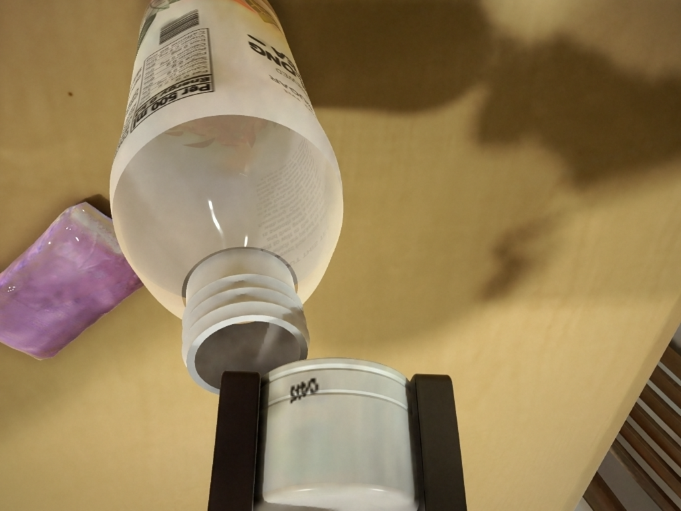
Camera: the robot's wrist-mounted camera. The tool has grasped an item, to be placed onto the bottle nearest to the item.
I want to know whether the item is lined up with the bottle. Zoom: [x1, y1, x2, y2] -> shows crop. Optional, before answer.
[100, 111, 500, 511]
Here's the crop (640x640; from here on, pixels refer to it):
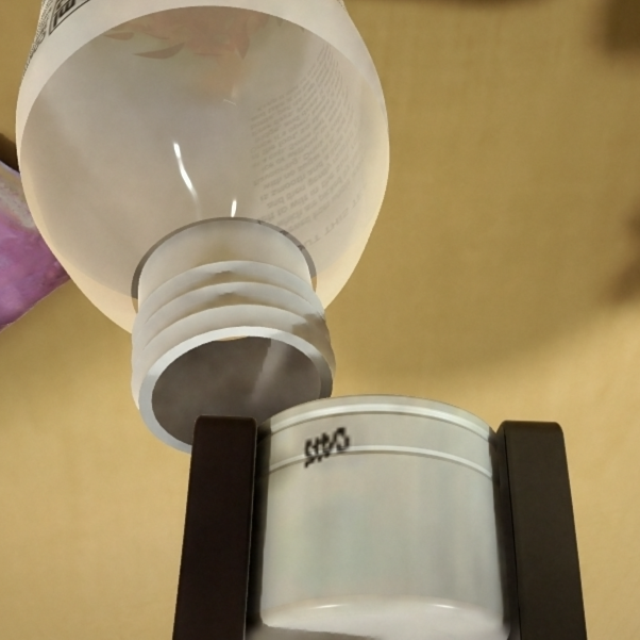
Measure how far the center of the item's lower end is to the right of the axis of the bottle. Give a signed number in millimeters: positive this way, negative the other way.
15.9
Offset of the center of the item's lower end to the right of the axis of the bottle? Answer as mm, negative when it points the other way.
15.9
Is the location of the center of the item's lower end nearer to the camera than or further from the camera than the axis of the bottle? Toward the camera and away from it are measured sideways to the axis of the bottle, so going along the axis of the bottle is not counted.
Further
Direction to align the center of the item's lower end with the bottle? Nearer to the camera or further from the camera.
Nearer
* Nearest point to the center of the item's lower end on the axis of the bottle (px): (244, 451)
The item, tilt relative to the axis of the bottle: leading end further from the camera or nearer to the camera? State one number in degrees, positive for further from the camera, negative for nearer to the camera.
-13
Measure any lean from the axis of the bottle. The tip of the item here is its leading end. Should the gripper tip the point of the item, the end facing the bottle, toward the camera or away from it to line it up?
Away from it
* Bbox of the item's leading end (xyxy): [247, 392, 499, 497]
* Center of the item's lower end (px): (373, 450)
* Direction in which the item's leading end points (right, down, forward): [-0.01, -0.79, 0.61]
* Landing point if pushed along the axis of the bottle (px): (360, 397)
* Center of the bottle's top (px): (237, 396)
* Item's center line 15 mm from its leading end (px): (374, 570)
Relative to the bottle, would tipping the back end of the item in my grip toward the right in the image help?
Yes
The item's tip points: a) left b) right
b
